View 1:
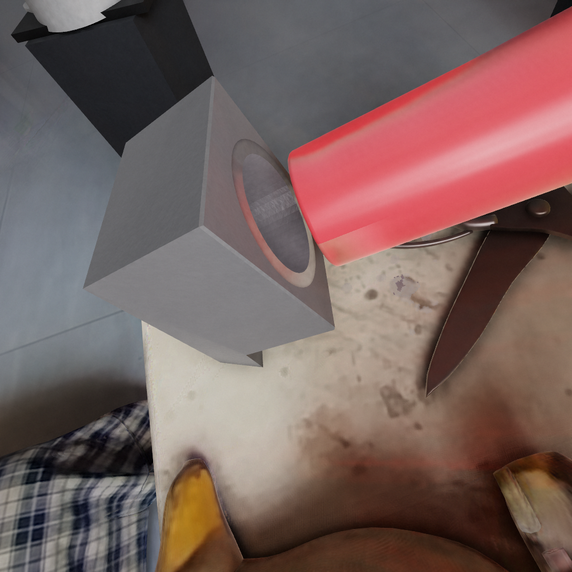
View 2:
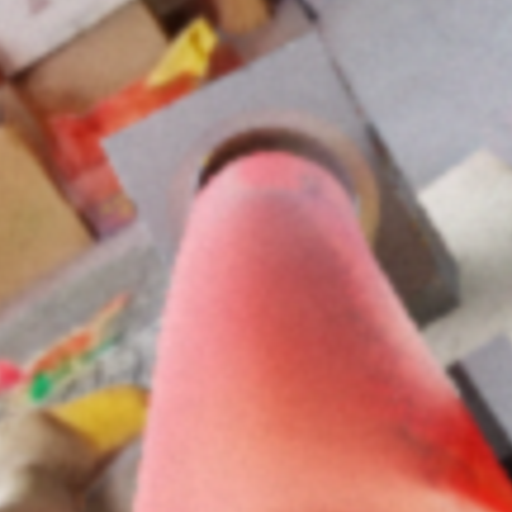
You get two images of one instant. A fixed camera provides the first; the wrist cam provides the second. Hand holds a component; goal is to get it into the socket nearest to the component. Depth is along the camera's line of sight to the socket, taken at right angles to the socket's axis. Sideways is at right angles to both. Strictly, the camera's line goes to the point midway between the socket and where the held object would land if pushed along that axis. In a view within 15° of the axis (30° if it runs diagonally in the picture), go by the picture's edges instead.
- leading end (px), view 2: (272, 235)
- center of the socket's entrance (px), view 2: (272, 211)
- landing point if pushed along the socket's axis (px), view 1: (287, 223)
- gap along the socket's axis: 9.8 mm
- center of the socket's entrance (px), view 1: (280, 213)
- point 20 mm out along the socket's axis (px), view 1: (339, 185)
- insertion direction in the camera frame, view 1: [-0.85, 0.32, 0.41]

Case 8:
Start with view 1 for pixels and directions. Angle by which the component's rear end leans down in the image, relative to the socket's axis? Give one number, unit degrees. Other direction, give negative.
1
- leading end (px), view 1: (314, 211)
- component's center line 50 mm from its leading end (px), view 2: (282, 286)

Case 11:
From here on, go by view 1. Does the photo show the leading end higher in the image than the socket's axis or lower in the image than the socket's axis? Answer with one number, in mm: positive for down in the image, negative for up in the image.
3.7

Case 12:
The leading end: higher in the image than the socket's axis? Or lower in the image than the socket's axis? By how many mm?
lower, 3.7 mm
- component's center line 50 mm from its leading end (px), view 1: (494, 129)
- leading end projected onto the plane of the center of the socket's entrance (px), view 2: (274, 228)

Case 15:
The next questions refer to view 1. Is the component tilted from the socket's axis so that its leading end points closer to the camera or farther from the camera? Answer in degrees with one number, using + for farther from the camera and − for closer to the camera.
-4

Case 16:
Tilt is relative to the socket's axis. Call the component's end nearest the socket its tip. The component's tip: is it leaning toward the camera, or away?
toward
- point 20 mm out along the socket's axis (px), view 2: (269, 223)

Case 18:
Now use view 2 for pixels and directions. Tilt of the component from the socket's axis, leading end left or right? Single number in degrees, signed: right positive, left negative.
-4

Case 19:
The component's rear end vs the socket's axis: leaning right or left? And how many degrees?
right, 4 degrees
